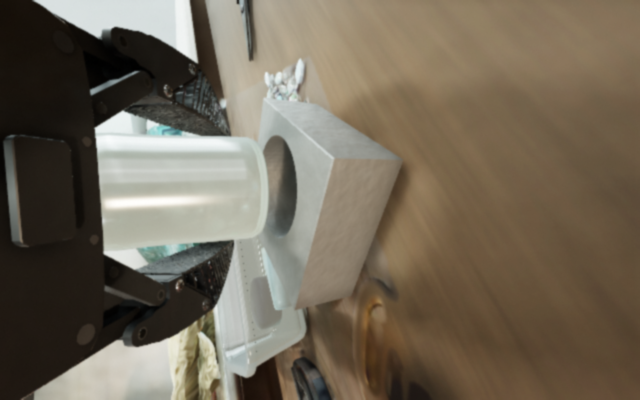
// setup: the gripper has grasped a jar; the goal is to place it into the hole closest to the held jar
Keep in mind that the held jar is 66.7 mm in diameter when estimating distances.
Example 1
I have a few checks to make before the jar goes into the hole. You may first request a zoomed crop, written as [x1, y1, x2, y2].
[80, 80, 360, 360]
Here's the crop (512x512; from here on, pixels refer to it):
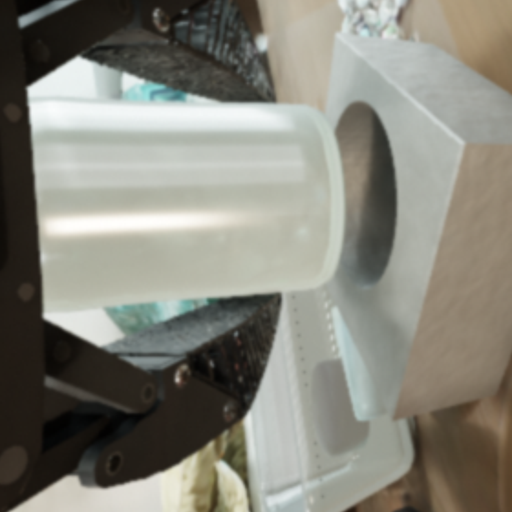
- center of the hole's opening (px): (357, 195)
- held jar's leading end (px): (325, 197)
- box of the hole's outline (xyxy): [327, 101, 397, 288]
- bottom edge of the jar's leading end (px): (328, 278)
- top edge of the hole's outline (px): (353, 101)
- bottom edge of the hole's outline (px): (360, 288)
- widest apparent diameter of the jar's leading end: 163 px
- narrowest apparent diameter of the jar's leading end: 41 px
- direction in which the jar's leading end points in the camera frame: [0.90, -0.05, 0.43]
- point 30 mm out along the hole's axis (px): (272, 198)
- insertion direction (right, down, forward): [0.87, -0.05, 0.49]
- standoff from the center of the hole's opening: 8.7 mm
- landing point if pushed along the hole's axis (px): (347, 196)
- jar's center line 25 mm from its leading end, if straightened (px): (255, 199)
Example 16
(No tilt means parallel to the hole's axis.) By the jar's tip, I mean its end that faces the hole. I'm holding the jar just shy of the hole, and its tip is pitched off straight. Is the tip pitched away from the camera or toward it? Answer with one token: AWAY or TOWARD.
TOWARD
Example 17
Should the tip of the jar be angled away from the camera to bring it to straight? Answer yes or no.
yes
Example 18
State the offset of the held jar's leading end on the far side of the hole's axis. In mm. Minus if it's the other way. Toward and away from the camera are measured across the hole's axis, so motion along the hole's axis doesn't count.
+10.2
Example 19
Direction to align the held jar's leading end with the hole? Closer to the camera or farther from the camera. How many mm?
10.2 mm closer
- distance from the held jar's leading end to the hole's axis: 10.2 mm
